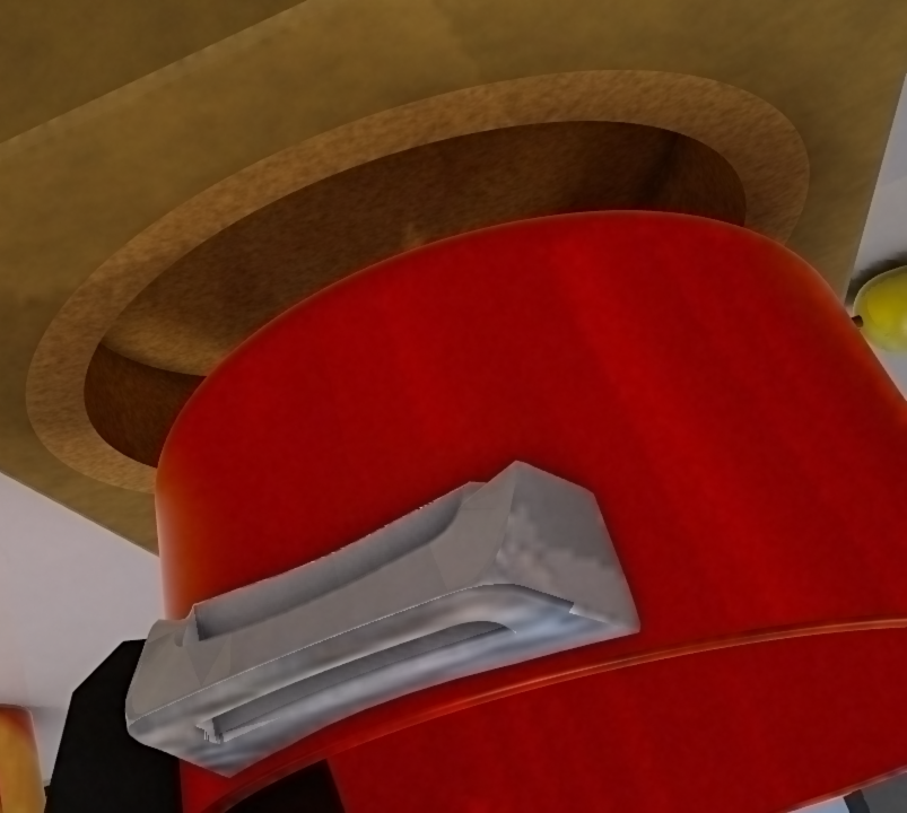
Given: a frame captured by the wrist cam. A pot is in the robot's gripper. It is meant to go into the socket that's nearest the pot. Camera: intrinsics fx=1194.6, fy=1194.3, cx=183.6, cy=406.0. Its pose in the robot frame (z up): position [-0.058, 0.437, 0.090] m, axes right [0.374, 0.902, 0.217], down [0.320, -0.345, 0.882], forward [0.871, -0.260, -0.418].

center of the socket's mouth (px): [408, 340]
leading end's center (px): [474, 408]
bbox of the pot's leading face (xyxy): [172, 200, 791, 546]
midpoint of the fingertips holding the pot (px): [186, 679]
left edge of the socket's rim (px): [109, 444]
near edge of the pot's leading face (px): [419, 232]
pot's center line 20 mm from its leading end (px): [522, 555]
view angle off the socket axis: 65 degrees
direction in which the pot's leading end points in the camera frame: [-0.15, -0.84, 0.52]
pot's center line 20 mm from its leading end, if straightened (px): [529, 560]
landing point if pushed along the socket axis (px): [443, 324]

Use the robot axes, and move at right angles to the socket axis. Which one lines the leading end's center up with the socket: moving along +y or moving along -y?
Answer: -y

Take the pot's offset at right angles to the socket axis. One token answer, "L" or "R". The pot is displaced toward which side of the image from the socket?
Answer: R

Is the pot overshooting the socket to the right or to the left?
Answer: right

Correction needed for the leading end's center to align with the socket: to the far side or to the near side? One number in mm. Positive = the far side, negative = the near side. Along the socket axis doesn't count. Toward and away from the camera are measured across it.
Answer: 0.9

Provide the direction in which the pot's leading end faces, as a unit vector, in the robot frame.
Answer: [0.13, 0.02, -0.99]

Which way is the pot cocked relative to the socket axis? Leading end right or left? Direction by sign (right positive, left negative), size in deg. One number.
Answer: 1

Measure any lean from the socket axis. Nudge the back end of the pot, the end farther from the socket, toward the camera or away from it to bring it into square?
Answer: Away from it

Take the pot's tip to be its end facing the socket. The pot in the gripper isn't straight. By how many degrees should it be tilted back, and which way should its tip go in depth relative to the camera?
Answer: 8°, tip toward the camera

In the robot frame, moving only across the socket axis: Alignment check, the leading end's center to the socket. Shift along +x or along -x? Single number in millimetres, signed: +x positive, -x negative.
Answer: 0.6

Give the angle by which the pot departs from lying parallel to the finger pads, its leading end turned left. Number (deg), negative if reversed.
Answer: 5

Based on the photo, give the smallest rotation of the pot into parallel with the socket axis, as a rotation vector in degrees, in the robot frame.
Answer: [-1, 8, 0]
